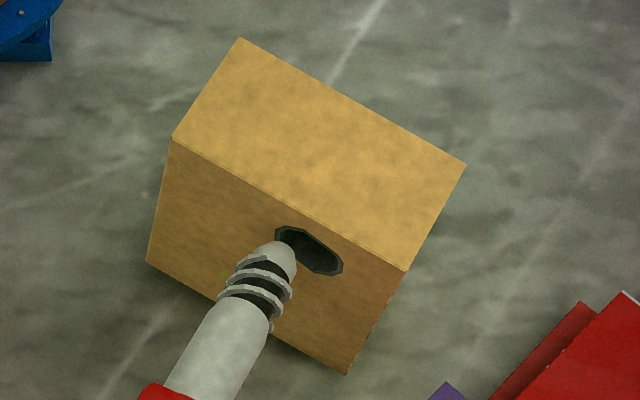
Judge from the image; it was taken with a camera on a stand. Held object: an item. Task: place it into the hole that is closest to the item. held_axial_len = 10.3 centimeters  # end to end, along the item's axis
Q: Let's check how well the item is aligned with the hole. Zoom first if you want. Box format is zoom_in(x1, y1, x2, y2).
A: zoom_in(50, 50, 400, 400)
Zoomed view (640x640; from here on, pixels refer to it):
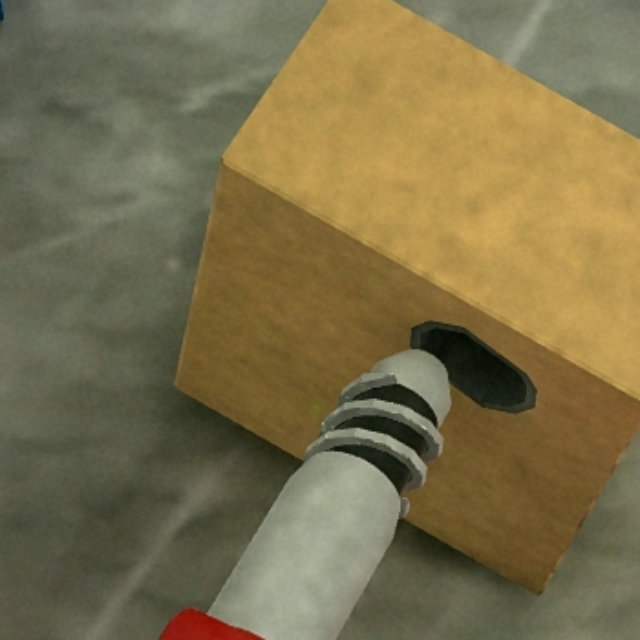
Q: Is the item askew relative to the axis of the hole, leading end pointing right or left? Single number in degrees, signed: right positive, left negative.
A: -1
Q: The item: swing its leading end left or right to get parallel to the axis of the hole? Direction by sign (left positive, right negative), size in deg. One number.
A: -1
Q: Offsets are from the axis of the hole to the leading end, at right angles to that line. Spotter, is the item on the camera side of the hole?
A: Yes
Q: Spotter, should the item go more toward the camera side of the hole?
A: No
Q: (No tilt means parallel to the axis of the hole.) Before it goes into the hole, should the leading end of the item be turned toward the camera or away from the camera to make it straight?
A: toward
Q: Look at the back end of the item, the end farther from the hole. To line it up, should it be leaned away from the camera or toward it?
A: Away
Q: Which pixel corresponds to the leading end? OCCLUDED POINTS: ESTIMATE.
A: (423, 367)
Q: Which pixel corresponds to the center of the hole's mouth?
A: (472, 367)
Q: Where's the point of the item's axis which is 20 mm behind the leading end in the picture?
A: (357, 480)
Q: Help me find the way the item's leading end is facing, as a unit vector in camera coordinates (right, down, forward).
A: [0.39, -0.67, 0.63]
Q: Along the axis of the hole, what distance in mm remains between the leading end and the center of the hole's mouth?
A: 4 mm
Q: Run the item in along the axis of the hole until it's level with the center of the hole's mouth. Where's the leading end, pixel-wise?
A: (440, 340)
